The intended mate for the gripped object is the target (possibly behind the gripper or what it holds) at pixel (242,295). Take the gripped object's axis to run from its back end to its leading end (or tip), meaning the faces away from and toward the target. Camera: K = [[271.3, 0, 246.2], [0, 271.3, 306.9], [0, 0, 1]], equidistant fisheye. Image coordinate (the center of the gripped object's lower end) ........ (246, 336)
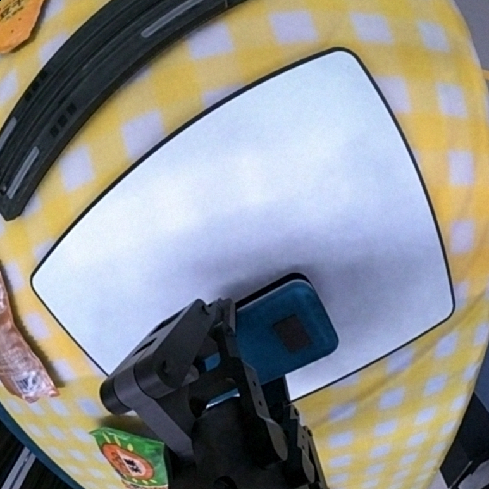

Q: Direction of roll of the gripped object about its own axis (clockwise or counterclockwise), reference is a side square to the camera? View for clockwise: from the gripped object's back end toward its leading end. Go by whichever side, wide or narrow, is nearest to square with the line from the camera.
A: counterclockwise

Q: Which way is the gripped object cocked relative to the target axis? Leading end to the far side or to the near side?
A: near side

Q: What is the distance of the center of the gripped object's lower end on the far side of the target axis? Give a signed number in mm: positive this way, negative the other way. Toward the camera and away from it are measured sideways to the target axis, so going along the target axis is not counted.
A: +26.5

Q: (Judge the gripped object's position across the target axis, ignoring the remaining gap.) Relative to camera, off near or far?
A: Far

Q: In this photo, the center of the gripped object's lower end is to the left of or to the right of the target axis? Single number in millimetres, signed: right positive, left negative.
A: +4.5

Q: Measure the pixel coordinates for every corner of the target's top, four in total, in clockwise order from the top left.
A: (24, 281), (348, 41), (457, 314), (183, 443)

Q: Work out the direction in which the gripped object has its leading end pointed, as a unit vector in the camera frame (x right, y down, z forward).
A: [0.03, -0.49, 0.87]

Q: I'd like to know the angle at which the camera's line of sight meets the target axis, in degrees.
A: 25°

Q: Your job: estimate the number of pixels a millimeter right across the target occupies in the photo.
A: 1.5

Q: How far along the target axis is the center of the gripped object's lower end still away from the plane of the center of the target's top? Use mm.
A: 11.1 mm

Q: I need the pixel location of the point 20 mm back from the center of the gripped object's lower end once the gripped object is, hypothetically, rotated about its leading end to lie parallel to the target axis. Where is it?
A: (246, 354)

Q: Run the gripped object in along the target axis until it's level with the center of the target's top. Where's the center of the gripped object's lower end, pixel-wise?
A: (247, 328)
